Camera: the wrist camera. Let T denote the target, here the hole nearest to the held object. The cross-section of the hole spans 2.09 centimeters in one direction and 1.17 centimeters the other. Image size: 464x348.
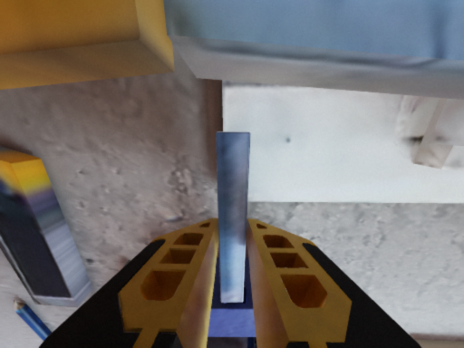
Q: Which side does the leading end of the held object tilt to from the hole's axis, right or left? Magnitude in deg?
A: 0°

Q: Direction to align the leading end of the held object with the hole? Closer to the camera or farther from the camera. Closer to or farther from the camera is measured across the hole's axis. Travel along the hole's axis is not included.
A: Farther

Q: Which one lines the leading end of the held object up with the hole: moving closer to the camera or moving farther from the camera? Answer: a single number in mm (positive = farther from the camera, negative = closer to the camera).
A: 8

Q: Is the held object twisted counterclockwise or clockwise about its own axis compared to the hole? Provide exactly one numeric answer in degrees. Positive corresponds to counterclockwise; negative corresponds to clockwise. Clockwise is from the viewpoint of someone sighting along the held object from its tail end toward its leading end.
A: 1

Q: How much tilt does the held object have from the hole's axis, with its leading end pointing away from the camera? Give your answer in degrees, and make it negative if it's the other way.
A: 0

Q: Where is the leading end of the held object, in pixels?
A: (231, 296)

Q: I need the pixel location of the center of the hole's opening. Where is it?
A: (234, 294)

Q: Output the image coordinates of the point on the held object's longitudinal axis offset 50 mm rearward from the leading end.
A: (232, 245)

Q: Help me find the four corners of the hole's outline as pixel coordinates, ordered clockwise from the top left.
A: (222, 287), (246, 287), (247, 303), (221, 303)

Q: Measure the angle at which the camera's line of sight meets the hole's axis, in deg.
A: 31°

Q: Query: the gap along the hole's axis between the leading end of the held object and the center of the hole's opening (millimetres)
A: 11 mm

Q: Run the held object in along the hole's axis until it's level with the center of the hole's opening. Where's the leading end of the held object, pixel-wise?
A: (231, 306)
